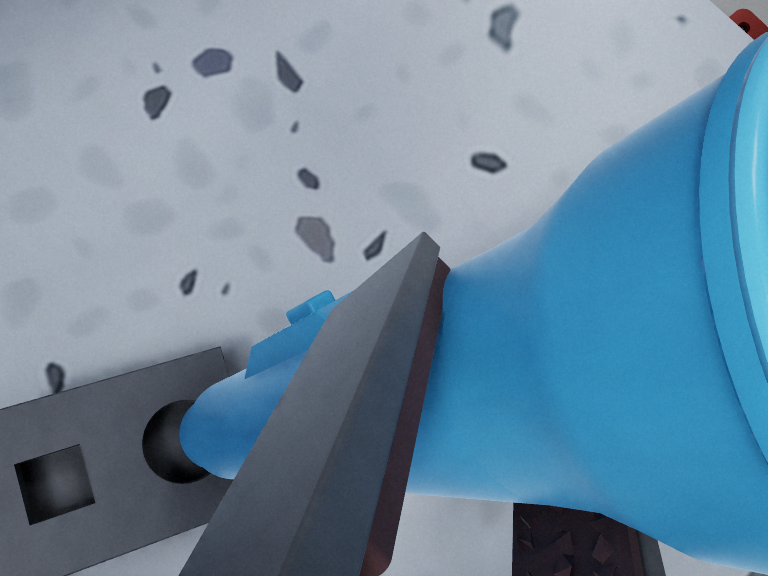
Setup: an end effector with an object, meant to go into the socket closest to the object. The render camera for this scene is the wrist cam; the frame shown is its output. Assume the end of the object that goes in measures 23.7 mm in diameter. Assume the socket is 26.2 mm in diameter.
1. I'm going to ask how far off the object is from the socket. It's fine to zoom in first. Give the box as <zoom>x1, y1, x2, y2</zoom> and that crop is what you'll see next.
<zoom>50, 306, 320, 576</zoom>
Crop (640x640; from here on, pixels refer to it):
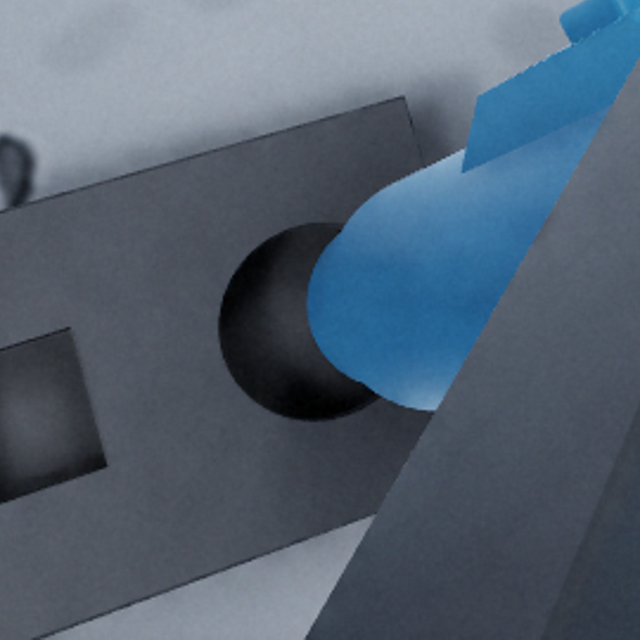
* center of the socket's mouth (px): [321, 320]
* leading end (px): [389, 300]
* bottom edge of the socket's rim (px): [314, 421]
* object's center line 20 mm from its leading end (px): [436, 290]
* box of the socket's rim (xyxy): [218, 222, 420, 421]
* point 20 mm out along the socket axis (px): [329, 317]
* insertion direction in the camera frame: [-0.31, 0.21, 0.93]
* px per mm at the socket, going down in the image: 7.6
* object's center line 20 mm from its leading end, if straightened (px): [404, 295]
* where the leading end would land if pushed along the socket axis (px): [387, 300]
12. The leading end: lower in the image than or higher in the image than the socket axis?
higher
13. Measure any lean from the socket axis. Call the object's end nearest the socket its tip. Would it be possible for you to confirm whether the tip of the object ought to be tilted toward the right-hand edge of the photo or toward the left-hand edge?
It ought to be tilted toward the right-hand edge.
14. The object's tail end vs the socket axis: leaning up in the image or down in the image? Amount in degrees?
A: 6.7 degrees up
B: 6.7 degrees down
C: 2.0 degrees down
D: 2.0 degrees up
D
